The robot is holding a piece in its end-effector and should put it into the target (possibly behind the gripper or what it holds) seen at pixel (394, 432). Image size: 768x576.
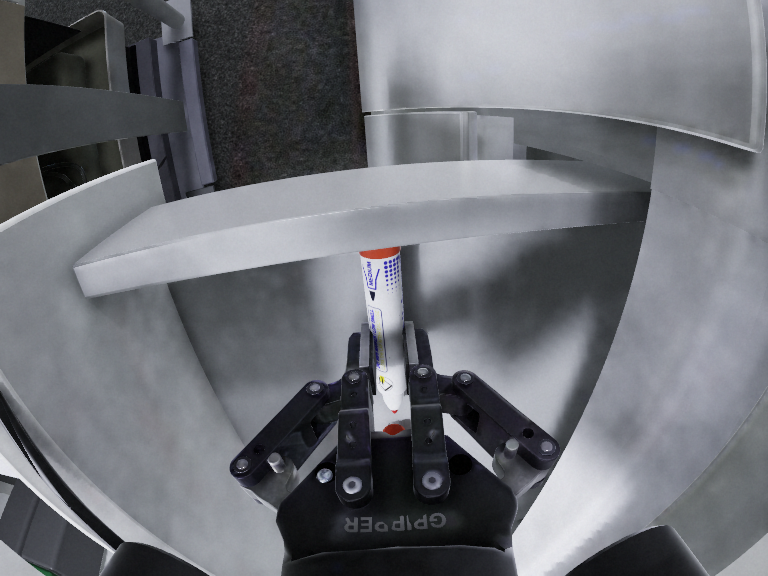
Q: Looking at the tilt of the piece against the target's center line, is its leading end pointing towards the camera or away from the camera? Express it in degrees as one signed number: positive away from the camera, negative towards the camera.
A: 1
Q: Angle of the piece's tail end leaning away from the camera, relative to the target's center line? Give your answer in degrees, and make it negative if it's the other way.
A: -1
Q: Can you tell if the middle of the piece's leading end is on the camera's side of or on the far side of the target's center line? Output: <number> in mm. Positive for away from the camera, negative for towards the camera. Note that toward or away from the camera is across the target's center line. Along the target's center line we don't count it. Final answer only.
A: -2.5
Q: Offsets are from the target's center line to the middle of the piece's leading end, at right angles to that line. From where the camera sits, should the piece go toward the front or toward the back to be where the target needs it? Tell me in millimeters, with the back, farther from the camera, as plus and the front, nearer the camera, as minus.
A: +2.5 mm
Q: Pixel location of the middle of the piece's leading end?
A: (394, 413)
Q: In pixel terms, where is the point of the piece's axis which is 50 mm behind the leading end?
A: (389, 359)
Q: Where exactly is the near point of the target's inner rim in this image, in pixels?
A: (394, 440)
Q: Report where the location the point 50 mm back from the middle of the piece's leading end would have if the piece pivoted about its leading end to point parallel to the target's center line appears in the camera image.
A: (390, 358)
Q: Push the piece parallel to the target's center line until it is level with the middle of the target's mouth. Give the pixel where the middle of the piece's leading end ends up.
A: (396, 435)
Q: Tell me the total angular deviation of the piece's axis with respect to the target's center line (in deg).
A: 1°
